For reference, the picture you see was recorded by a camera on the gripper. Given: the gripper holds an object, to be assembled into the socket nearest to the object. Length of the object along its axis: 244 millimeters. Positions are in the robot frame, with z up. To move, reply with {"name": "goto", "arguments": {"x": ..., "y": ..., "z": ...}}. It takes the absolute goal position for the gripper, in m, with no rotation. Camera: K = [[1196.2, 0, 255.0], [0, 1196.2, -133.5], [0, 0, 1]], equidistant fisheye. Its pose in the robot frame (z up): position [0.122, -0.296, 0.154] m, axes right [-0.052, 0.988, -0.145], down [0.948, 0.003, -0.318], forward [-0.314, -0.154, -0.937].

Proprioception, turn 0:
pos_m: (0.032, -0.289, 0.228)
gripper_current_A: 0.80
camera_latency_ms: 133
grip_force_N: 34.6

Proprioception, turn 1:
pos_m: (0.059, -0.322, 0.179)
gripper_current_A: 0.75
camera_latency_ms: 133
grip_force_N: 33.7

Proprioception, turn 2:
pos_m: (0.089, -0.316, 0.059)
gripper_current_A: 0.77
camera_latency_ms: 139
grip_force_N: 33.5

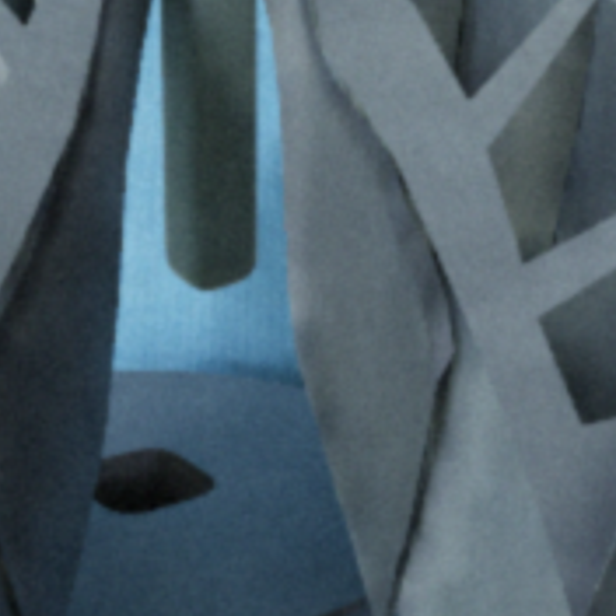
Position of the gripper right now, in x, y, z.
(0.089, -0.316, 0.059)
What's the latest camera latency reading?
139 ms
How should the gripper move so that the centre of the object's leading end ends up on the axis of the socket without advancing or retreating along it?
{"name": "goto", "arguments": {"x": 0.088, "y": -0.323, "z": 0.057}}
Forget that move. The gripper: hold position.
{"name": "goto", "arguments": {"x": 0.089, "y": -0.316, "z": 0.059}}
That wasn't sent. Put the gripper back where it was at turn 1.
{"name": "goto", "arguments": {"x": 0.059, "y": -0.322, "z": 0.179}}
